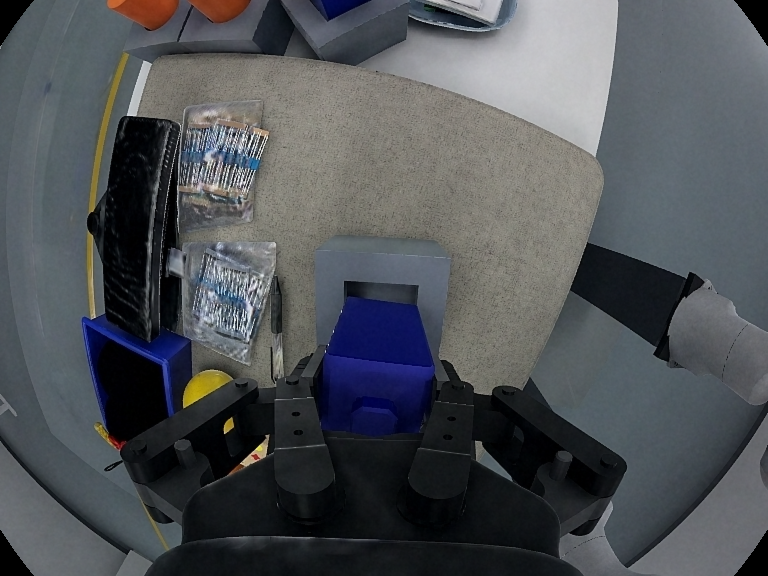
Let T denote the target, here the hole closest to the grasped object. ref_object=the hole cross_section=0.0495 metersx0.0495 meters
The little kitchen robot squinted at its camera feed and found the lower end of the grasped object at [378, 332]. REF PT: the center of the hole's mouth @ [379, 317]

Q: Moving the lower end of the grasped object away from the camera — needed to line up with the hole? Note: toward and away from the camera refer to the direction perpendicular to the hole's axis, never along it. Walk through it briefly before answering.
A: Leading end at [378, 332], hole at [379, 317]
Gap along the axis ≈ 14.2 mm
Pushed straight in, it lands at [378, 324]
Its miss has a component of 6.5 px away from the camera
Scale that way ≈ 1.35 px/mm
Offset = 6.5 / 1.35 = 4.8 mm
Answer: No
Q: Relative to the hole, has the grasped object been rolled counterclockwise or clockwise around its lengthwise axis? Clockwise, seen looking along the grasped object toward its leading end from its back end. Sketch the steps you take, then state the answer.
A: Across its leading end, its midline runs from [343, 328] to [412, 337]
Matched to the hole, that would run from [343, 330] to [412, 334]
So it's rolled about 4° clockwise
Answer: Clockwise
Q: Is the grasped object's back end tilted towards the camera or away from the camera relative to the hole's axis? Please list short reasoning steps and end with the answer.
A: Leading end at [378, 332]
50 mm back along its center line: [375, 372]
If it were straight, that would be at [374, 375]
The difference has a component of 2.7 px towards the camera
At about 1.67 px/mm, that's 2.7 / 1.67 = 1.6 mm
Its back end leans asin(1.6 / 50) = 2° that way, so its leading end points away from the camera
Answer: Towards
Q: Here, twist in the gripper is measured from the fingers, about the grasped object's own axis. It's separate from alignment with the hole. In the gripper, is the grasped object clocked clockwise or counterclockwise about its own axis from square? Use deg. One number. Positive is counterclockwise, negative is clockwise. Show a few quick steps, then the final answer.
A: Across its leading end, its midline runs from [343, 328] to [412, 337]
Square in the fingers, that would run from [343, 331] to [412, 333]
So it's rolled about 6° clockwise
Answer: -6
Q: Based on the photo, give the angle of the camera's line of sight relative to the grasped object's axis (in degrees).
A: 24°
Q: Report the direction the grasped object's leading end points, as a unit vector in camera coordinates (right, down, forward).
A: [0.01, -0.26, 0.96]
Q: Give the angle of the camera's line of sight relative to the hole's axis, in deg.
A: 23°
